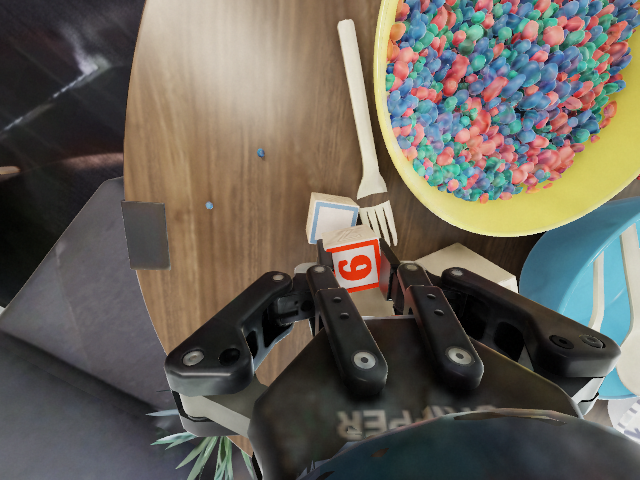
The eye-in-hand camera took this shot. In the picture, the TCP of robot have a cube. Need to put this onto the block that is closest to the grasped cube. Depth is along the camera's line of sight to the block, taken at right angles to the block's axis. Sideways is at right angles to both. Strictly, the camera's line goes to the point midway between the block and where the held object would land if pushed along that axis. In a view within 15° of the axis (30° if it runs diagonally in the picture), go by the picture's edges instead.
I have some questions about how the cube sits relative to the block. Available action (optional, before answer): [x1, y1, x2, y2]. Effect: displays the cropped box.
[260, 140, 420, 300]
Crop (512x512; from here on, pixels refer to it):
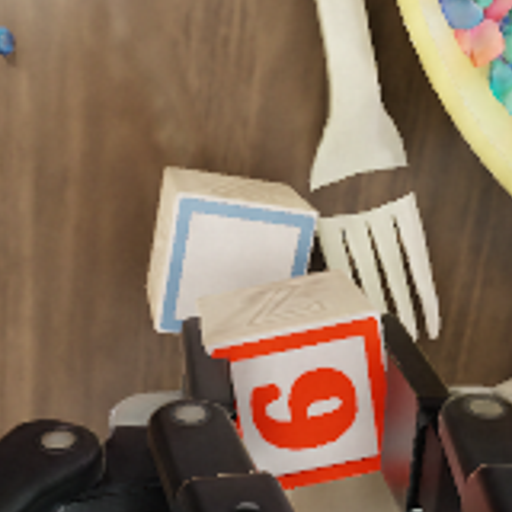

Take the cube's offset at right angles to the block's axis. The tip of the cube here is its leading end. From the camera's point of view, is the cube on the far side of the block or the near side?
The far side

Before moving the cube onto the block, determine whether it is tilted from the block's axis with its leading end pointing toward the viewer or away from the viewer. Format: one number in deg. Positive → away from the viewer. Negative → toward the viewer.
4
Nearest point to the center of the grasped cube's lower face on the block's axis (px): [243, 285]

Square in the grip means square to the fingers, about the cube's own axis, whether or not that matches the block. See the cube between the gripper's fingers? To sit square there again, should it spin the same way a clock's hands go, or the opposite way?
It should spin the same way as a clock's hands, by 11°.

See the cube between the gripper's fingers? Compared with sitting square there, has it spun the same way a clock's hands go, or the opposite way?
It has spun the opposite way to a clock's hands, by 11°.
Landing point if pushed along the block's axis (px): [271, 338]
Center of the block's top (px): [237, 274]

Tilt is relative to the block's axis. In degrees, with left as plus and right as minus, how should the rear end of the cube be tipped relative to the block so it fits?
-2°

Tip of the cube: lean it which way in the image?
Left
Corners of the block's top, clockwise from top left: [180, 196], [317, 216], [289, 346], [158, 331]

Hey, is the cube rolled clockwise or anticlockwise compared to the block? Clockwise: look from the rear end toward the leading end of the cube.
Anticlockwise

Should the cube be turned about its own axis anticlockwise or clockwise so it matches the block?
Clockwise
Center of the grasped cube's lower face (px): [279, 351]
